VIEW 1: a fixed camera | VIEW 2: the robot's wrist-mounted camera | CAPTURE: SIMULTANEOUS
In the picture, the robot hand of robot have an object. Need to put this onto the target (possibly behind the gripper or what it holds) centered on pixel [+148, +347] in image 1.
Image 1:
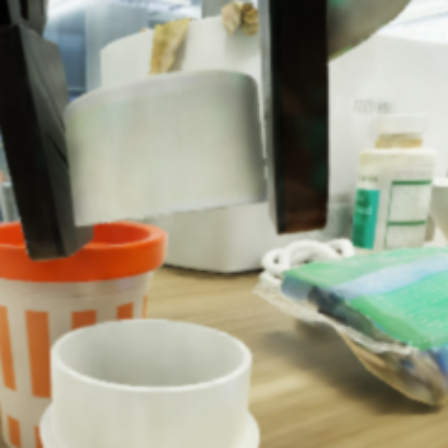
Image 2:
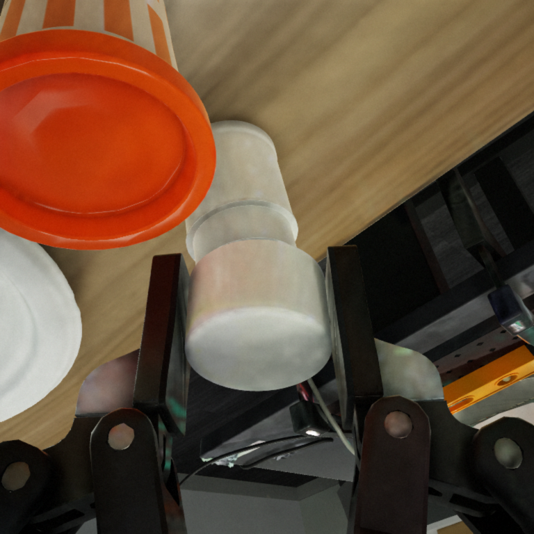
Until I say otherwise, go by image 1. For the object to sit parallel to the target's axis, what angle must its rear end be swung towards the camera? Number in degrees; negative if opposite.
7
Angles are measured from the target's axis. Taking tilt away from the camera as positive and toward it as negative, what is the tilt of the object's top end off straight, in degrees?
+7°
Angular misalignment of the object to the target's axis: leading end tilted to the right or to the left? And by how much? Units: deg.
Right, 7°
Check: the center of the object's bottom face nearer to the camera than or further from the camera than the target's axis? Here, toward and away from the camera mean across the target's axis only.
Further
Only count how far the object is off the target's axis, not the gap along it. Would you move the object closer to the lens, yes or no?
Yes
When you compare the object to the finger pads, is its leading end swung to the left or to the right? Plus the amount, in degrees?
0°
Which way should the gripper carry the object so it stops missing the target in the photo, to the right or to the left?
It should carry it to the left.
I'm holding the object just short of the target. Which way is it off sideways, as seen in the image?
Right.
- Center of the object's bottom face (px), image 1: (169, 215)
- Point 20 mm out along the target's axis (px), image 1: (150, 213)
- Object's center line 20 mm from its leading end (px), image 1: (157, 95)
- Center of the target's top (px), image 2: (249, 271)
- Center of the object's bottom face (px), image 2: (257, 286)
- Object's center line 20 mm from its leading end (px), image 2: (258, 357)
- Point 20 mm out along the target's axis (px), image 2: (260, 332)
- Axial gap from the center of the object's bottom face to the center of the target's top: 17.8 mm
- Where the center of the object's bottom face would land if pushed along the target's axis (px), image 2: (246, 230)
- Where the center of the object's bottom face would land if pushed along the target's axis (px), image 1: (167, 314)
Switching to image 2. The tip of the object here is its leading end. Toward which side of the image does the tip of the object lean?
Right
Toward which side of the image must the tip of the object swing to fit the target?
Left
